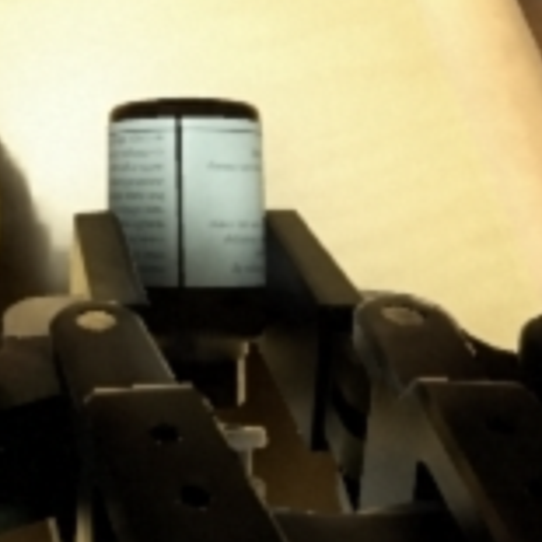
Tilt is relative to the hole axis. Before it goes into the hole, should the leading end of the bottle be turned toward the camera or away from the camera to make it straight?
toward
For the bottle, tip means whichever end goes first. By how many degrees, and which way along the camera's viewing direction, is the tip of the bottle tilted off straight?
8.1° away from the camera
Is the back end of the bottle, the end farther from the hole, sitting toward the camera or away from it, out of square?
Toward the camera
